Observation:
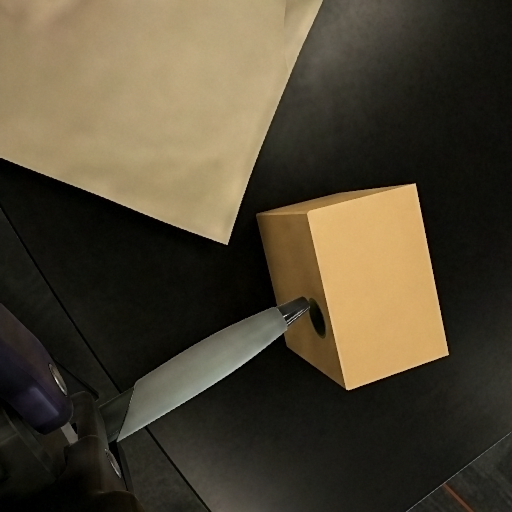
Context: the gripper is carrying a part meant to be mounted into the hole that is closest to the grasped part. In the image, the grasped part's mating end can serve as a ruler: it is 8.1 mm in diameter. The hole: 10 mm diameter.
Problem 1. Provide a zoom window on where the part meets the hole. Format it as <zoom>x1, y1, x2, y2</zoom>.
<zoom>200, 230, 360, 390</zoom>
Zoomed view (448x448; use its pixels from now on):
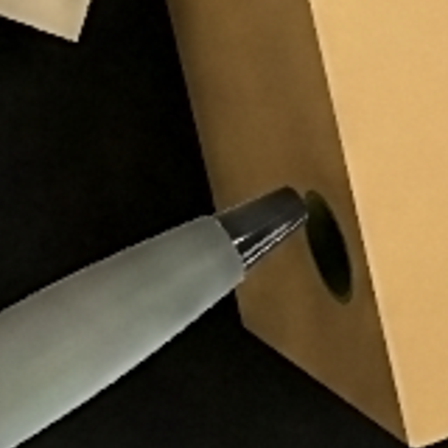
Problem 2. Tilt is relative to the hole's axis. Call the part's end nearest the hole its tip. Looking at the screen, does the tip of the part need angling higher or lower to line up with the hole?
Lower
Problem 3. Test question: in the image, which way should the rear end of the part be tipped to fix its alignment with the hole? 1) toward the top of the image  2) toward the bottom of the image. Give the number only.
1
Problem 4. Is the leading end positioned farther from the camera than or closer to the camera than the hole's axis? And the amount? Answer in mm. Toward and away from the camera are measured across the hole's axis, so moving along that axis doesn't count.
Closer, 4.1 mm
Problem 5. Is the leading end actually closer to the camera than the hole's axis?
Yes
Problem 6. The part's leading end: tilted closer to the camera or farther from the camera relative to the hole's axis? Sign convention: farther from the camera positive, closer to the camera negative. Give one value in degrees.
1
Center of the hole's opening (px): [327, 246]
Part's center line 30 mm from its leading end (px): [23, 368]
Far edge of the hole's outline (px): [311, 250]
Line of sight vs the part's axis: 72°
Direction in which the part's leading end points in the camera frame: [0.84, -0.47, 0.27]
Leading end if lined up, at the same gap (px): [301, 255]
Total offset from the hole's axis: 6.3 mm
